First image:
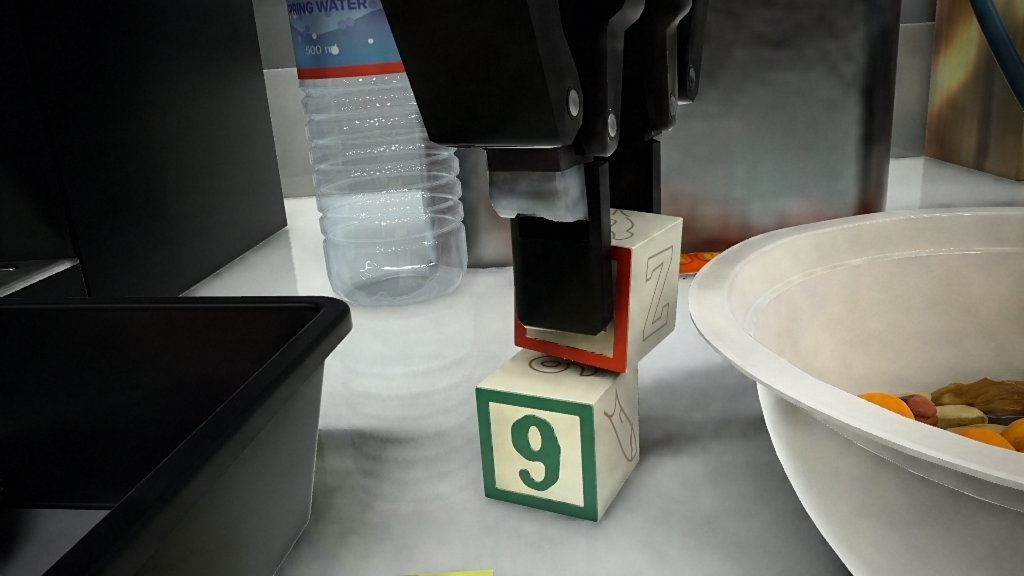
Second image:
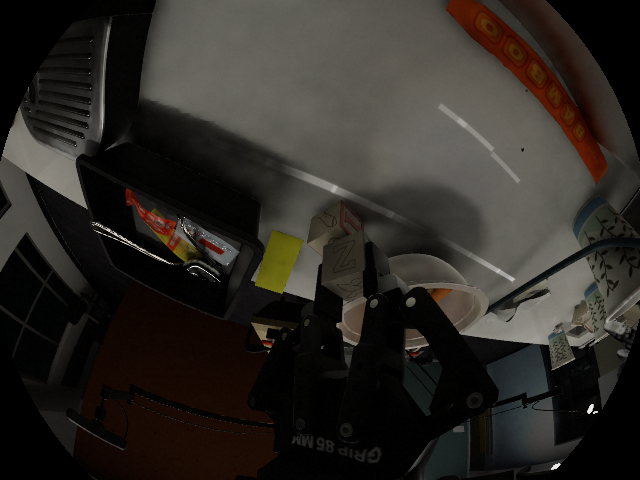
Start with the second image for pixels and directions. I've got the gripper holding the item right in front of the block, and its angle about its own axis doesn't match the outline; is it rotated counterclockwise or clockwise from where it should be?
It's rotated 5° clockwise from where it should be.
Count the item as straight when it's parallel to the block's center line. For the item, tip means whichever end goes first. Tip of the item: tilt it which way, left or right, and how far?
2° to the right
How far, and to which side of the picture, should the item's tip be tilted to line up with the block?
2° to the right
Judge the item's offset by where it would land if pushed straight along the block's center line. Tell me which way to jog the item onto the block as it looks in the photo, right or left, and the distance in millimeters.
Left, 12.5 millimeters
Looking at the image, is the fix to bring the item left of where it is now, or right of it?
The fix is to bring it left.
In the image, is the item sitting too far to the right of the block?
Yes
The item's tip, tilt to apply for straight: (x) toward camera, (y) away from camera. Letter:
y
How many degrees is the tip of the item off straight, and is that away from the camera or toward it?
4°, toward the camera
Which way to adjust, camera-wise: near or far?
Far.
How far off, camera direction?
3.2 mm too close to the camera.
